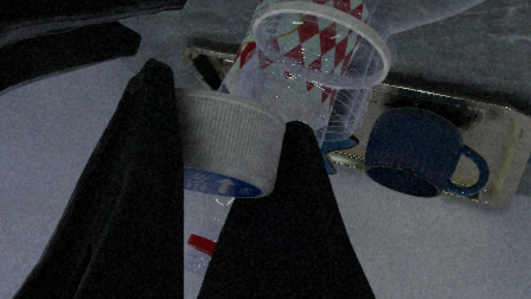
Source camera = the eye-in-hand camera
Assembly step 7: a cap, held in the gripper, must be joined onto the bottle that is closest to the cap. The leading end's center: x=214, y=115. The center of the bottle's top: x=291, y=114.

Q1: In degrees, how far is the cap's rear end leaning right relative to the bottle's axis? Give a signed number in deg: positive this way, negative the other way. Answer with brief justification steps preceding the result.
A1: Leading end at x=214, y=115
10 mm back along its center line: x=206, y=160
If it were straight, that would be at x=196, y=157
The difference has a component of 10.5 px right
At about 4.8 px/mm, that's 10.5 / 4.8 = 2.2 mm
Its rear end leans asin(2.2 / 10) = 13° that way, so its leading end points left
Final answer: +13
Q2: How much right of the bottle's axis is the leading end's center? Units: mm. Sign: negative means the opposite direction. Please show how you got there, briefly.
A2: Leading end at x=214, y=115, bottle at x=291, y=114
Gap along the axis ≈ 5.4 mm
Pushed straight on, it lands at x=224, y=93
Its miss has a component of 69.2 px left
Scale that way ≈ 4.76 px/mm
Offset = 69.2 / 4.76 = 14.5 mm
Final answer: -14.5
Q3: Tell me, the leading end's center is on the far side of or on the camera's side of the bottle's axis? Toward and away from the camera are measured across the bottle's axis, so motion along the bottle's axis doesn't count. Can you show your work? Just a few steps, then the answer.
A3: Leading end at x=214, y=115, bottle at x=291, y=114
Gap along the axis ≈ 5.4 mm
Pushed straight on, it lands at x=224, y=93
Its miss has a component of 7.2 px away from the camera
Scale that way ≈ 1.64 px/mm
Offset = 7.2 / 1.64 = 4.4 mm
Final answer: far side
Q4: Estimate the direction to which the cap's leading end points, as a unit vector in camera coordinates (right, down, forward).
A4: [0.18, -0.95, 0.26]
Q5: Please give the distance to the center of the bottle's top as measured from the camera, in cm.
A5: 11.0 cm
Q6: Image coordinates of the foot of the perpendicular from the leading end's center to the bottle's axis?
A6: x=281, y=137
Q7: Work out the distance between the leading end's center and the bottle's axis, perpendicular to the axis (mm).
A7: 15.2 mm
